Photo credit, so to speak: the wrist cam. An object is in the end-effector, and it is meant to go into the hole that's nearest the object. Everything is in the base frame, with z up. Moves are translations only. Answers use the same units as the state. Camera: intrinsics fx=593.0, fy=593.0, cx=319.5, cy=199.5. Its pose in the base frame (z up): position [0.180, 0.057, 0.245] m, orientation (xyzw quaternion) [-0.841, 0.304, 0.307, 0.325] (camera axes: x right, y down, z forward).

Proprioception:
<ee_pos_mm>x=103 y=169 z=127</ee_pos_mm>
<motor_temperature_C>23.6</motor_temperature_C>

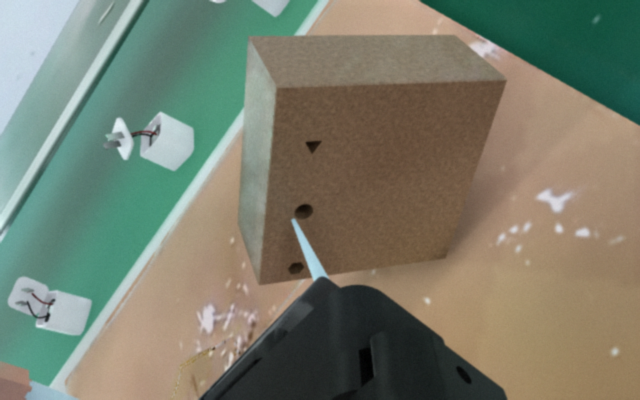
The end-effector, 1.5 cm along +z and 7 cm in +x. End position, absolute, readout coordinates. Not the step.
x=173 y=169 z=142
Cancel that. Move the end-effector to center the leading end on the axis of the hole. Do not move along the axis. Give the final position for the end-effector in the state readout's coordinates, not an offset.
x=107 y=169 z=125
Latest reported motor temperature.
23.6 C
